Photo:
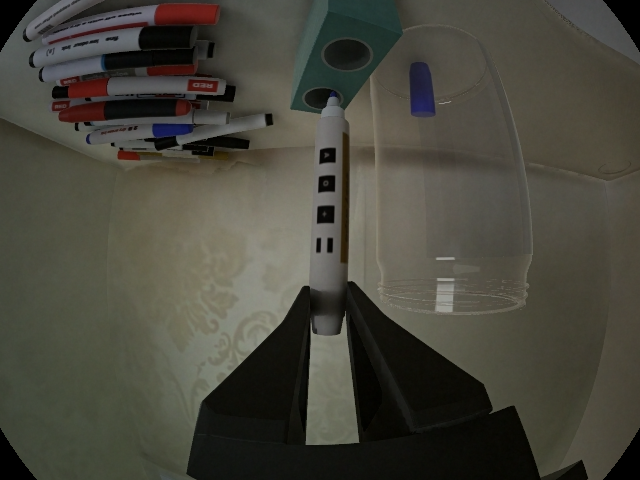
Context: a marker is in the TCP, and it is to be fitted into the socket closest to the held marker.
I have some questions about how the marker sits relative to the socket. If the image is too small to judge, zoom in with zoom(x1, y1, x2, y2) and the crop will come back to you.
zoom(270, 50, 410, 190)
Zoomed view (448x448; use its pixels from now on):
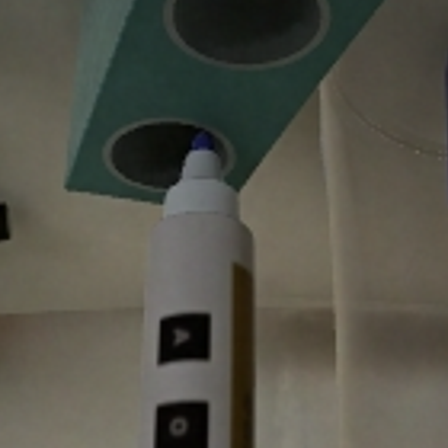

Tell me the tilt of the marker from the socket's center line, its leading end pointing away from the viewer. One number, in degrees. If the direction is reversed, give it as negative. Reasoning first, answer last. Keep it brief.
If it were straight, the marker would be seen about 52° from end-on
It's seen about 49° from end-on
Its rear end leans 52 - 49 = 3° toward the viewer, so its leading end points away from the viewer
So: 3

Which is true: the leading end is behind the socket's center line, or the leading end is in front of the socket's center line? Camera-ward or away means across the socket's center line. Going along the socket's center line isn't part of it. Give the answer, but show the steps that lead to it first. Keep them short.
Leading end at [203, 134], socket at [169, 157]
Gap along the axis ≈ 0.4 mm
Pushed straight in, it lands at [203, 133]
Its miss has a component of 24.9 px toward the viewer
Scale that way ≈ 3.19 px/mm
Offset = 24.9 / 3.19 = 7.8 mm
So: in front
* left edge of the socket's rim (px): [110, 157]
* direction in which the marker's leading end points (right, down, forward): [0.04, -0.99, 0.14]
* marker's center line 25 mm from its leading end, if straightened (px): [202, 252]
